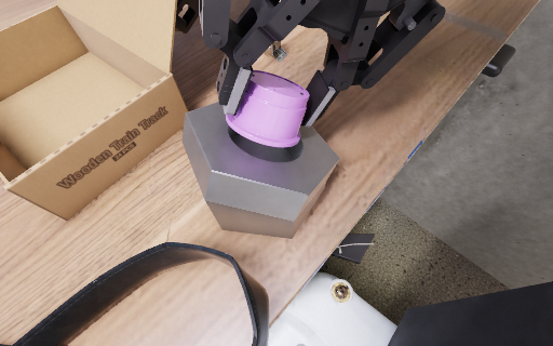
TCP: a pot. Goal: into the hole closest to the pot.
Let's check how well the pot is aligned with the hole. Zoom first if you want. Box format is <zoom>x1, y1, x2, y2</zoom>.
<zoom>180, 50, 340, 210</zoom>
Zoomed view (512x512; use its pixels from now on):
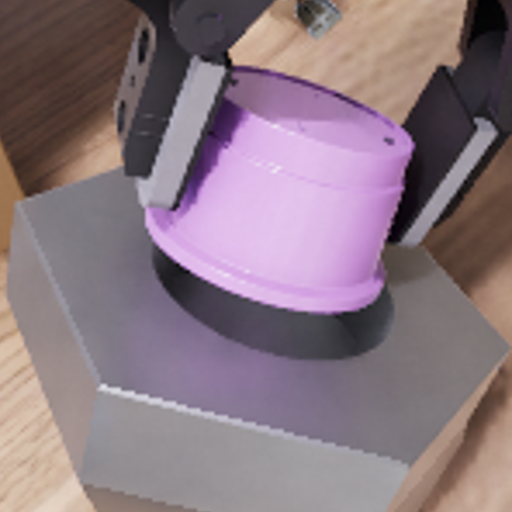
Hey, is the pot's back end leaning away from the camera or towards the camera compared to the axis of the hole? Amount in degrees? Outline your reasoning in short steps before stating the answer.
If it were straight, the pot would be seen about 60° from end-on
It's seen about 67° from end-on
Its back end leans 67 - 60 = 7° away from the camera, so its leading end points towards the camera
Final answer: 7° away
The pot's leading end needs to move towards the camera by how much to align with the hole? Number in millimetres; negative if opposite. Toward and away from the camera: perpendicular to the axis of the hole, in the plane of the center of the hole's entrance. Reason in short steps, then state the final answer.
Leading end at (266, 246), hole at (277, 276)
Gap along the axis ≈ 5.0 mm
Pushed straight in, it lands at (260, 264)
Its miss has a component of 6.3 px away from the camera
Scale that way ≈ 2.22 px/mm
Offset = 6.3 / 2.22 = 2.8 mm
Final answer: +2.8
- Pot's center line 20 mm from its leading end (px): (292, 168)
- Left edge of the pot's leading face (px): (148, 205)
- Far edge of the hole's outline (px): (295, 219)
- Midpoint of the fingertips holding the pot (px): (283, 191)
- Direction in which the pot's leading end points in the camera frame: [-0.32, 0.79, 0.52]
